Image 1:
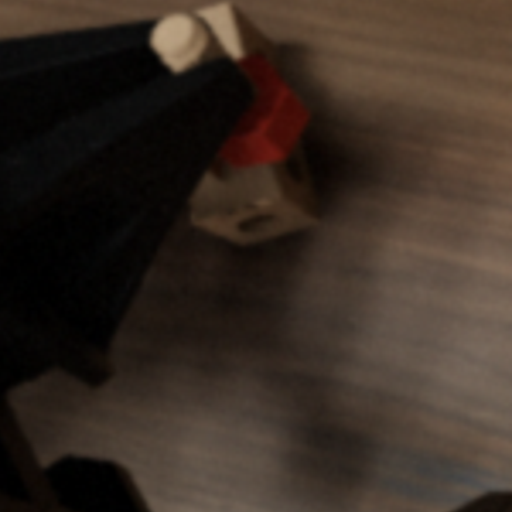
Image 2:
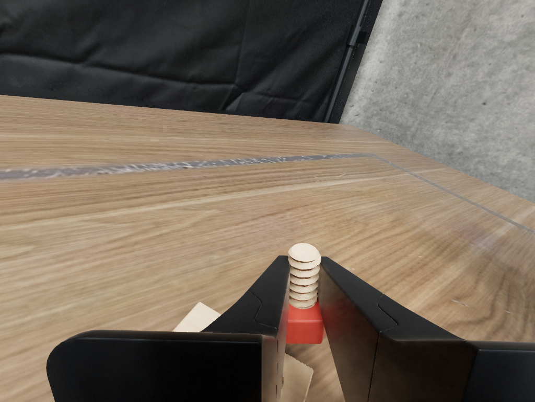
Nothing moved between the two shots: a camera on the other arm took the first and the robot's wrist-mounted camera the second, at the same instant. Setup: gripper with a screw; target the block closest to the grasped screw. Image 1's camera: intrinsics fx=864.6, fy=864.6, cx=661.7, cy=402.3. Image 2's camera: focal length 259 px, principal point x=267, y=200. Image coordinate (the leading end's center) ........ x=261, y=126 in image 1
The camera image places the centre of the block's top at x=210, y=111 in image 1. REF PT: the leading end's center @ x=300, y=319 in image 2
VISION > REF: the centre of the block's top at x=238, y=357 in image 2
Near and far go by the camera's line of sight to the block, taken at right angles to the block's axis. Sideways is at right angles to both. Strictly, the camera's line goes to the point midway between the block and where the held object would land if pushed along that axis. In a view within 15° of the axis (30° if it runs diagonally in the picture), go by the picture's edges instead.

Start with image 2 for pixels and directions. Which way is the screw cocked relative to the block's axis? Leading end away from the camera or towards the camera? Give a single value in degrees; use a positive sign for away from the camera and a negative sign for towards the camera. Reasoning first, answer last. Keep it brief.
If it were straight, the screw would be seen about 41° from end-on
It's seen about 43° from end-on
Its tail end leans 43 - 41 = 2° away from the camera, so its leading end points towards the camera
Final answer: -2
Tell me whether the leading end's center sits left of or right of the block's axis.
right
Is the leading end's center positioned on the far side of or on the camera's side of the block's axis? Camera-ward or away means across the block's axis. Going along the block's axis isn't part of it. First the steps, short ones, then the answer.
Image 2: leading end at x=300, y=319, block at x=238, y=357
Image 1: leading end at x=261, y=126, block at x=210, y=111
Let g be the gap along the axis, d the offset away from image 2's camera, and s the offset to the right in image 2
s ≈ 17.6 mm
In image 2 it looks 20.8 mm out along the axis: 0.5 g + 0.86 d - 0.12 s = 20.8
In image 1 it looks -11.1 mm out along the axis: 0.59 g - 0.47 d - 0.66 s = -11.1
Solving: g = 15.1 mm, d = 17.9 mm
Final answer: far side
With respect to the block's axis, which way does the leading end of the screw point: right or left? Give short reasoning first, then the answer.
Leading end at x=300, y=319
30 mm back along its center line: x=304, y=261
If it were straight, that would be at x=323, y=268
The difference has a component of 20.4 px left
At about 2.74 px/mm, that's 20.4 / 2.74 = 7.4 mm
Its tail end leans asin(7.4 / 30) = 14° that way, so its leading end points right
Final answer: right
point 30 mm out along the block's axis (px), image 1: x=141, y=65
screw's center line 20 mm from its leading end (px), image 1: x=215, y=76
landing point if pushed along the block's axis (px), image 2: x=290, y=340
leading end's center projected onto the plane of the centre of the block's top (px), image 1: x=289, y=146
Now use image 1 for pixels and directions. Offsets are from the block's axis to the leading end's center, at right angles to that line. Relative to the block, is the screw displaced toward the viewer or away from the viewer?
Toward the viewer
